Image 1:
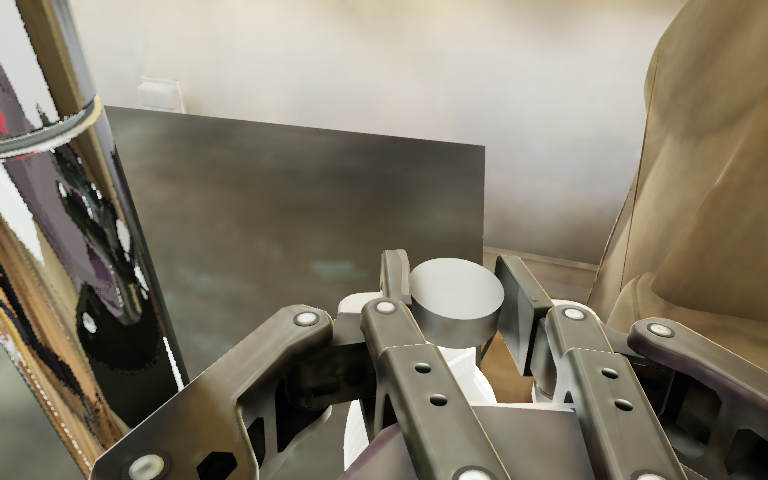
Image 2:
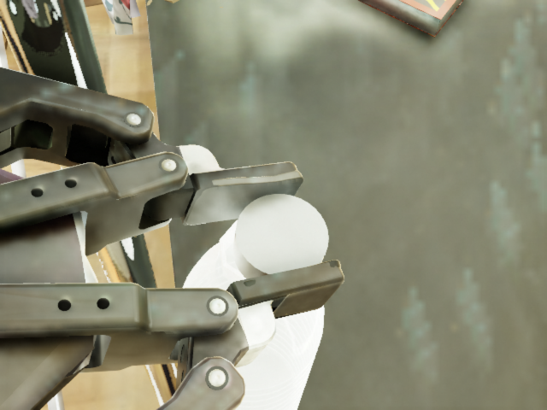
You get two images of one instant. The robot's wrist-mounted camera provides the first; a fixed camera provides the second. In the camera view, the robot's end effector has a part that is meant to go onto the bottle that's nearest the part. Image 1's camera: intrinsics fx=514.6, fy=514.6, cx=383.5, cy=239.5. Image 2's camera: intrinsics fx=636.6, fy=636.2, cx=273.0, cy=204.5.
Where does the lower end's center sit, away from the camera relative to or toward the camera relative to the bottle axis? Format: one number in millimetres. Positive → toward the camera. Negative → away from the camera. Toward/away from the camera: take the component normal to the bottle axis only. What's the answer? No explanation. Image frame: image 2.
1.5
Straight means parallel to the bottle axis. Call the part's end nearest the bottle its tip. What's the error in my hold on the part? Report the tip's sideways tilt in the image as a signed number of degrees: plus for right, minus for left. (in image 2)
-4°
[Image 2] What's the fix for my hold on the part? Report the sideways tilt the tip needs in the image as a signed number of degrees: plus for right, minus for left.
4°
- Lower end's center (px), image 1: (450, 315)
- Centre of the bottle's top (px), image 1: (437, 334)
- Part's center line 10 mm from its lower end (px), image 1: (454, 291)
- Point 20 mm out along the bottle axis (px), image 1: (444, 288)
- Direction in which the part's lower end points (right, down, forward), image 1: [-0.06, 0.83, 0.56]
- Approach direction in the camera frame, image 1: [-0.03, 0.78, 0.62]
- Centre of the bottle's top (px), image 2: (255, 248)
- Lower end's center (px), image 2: (277, 250)
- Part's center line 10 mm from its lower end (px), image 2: (281, 236)
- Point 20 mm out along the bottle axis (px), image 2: (256, 218)
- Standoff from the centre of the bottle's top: 2.4 mm
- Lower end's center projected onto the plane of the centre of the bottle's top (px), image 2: (277, 254)
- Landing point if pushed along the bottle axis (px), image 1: (449, 320)
